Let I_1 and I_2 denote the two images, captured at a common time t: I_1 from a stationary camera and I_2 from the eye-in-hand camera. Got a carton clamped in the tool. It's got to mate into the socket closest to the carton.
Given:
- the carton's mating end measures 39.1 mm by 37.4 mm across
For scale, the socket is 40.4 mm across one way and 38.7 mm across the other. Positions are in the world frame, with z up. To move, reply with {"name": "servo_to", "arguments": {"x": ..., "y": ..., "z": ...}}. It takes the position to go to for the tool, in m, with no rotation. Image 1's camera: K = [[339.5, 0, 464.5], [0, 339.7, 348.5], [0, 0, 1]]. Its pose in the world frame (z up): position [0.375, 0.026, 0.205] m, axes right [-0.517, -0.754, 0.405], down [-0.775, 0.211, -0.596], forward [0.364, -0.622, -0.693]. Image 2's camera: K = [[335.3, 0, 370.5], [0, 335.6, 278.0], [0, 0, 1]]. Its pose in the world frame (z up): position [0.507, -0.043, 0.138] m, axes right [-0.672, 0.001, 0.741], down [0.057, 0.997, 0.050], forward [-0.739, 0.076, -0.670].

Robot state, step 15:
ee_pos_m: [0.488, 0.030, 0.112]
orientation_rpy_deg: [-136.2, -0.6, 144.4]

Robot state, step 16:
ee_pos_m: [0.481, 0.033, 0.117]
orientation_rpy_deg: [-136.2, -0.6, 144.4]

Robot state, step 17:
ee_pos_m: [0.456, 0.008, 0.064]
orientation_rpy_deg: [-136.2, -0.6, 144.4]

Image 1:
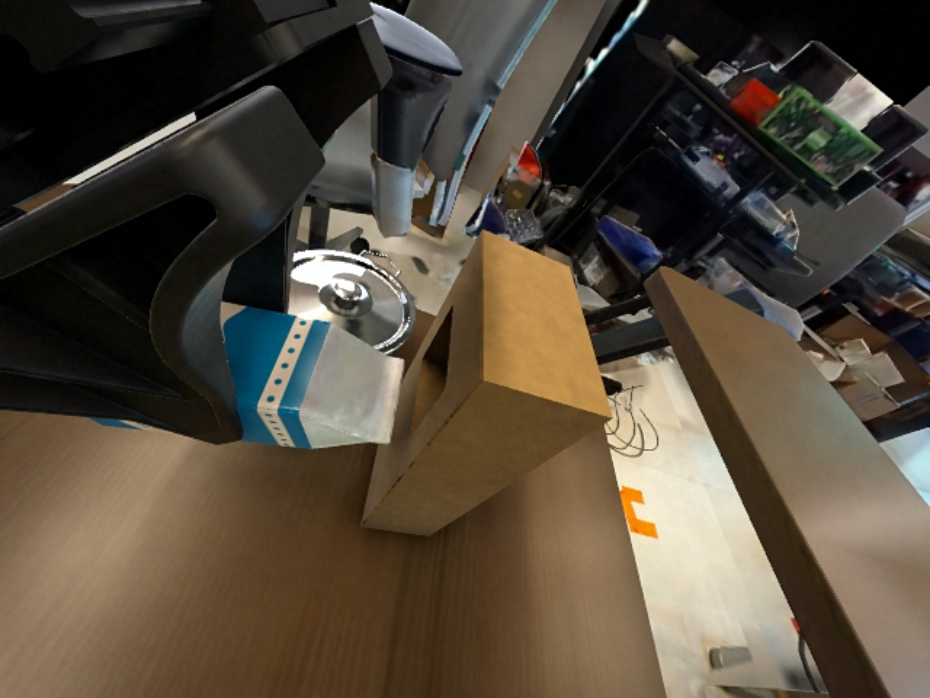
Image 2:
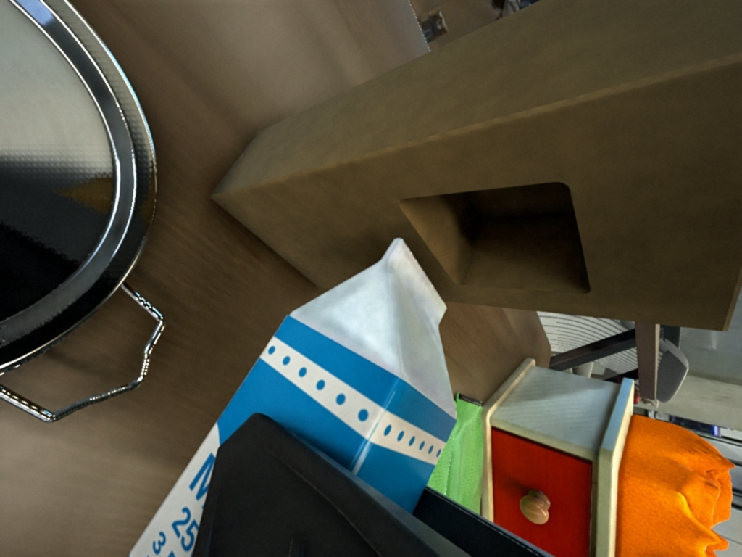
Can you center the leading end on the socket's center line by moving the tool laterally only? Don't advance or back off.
{"name": "servo_to", "arguments": {"x": 0.459, "y": 0.006, "z": 0.083}}
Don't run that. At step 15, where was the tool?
[0.488, 0.030, 0.112]
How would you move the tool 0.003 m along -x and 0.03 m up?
{"name": "servo_to", "arguments": {"x": 0.453, "y": 0.008, "z": 0.094}}
